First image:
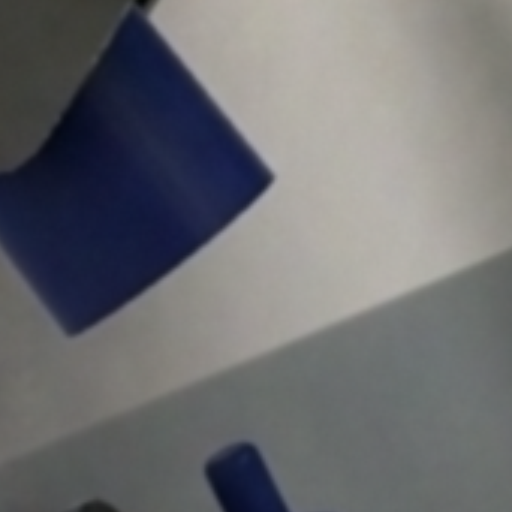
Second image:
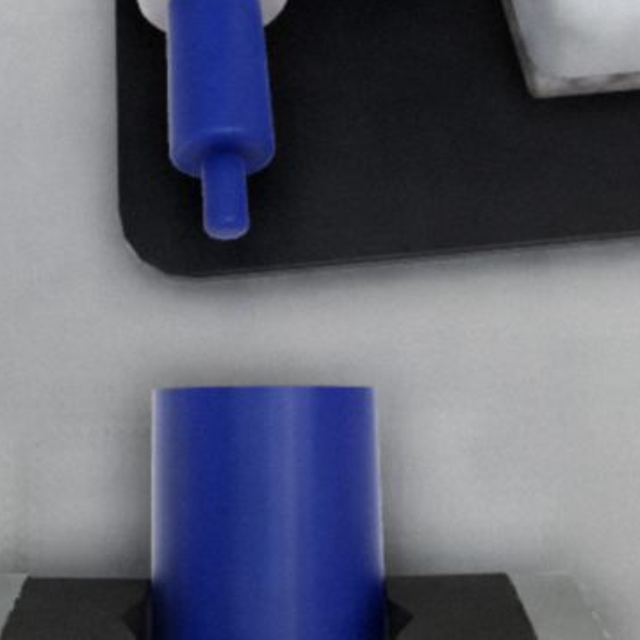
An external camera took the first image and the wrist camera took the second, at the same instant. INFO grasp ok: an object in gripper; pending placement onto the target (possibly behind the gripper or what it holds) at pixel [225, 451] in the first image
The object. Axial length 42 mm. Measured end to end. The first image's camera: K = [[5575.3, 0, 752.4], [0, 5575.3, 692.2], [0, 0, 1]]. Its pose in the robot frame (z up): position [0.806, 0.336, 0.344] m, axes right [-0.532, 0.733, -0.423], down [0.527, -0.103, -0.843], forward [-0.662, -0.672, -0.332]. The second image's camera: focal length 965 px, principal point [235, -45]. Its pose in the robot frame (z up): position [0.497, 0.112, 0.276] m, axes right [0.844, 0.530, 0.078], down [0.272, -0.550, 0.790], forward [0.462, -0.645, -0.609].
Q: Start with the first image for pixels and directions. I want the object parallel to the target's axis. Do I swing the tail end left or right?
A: right

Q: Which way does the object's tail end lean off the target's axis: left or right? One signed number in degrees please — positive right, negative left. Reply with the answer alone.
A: -10

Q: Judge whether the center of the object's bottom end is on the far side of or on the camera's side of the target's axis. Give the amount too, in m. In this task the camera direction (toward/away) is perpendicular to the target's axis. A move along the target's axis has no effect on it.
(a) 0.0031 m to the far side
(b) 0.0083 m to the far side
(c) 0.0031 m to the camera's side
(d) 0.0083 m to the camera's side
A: c

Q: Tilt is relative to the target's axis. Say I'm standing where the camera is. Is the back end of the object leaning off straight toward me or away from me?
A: Away

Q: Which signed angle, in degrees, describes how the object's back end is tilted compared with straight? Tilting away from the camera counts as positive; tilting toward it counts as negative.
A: +7°

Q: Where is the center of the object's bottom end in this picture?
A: [170, 256]

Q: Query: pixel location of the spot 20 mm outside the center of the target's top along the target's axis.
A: [99, 212]

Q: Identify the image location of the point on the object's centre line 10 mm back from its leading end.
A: [84, 145]

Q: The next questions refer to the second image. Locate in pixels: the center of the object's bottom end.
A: [264, 389]

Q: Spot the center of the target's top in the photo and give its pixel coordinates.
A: [227, 233]

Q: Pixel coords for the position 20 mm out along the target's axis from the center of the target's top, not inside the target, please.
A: [244, 459]

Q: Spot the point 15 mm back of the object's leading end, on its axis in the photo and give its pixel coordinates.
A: [267, 598]

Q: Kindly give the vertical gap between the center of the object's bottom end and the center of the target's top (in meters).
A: 0.0154 m

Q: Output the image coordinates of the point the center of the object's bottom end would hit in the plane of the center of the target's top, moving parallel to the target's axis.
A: [248, 216]

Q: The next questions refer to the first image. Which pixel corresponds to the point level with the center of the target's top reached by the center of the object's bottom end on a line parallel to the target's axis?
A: [268, 441]
